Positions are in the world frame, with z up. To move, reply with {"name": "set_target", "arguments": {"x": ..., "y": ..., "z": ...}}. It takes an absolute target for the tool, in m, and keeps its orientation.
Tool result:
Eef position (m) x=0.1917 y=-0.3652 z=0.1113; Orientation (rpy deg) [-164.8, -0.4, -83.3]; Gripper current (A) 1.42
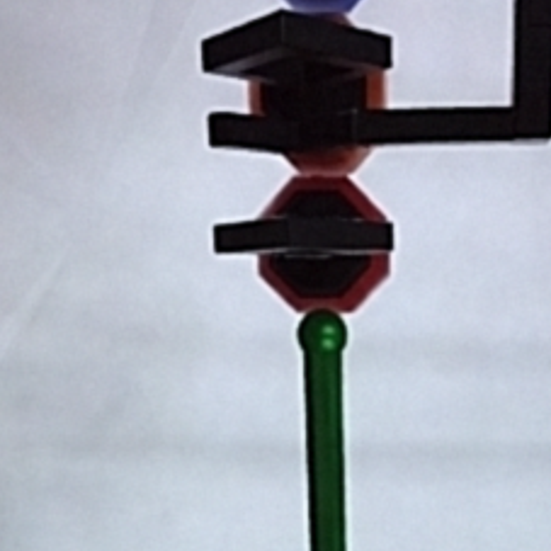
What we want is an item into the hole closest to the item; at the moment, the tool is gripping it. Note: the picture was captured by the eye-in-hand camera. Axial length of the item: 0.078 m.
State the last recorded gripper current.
1.42 A
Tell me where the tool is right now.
x=0.1917 y=-0.3652 z=0.1113
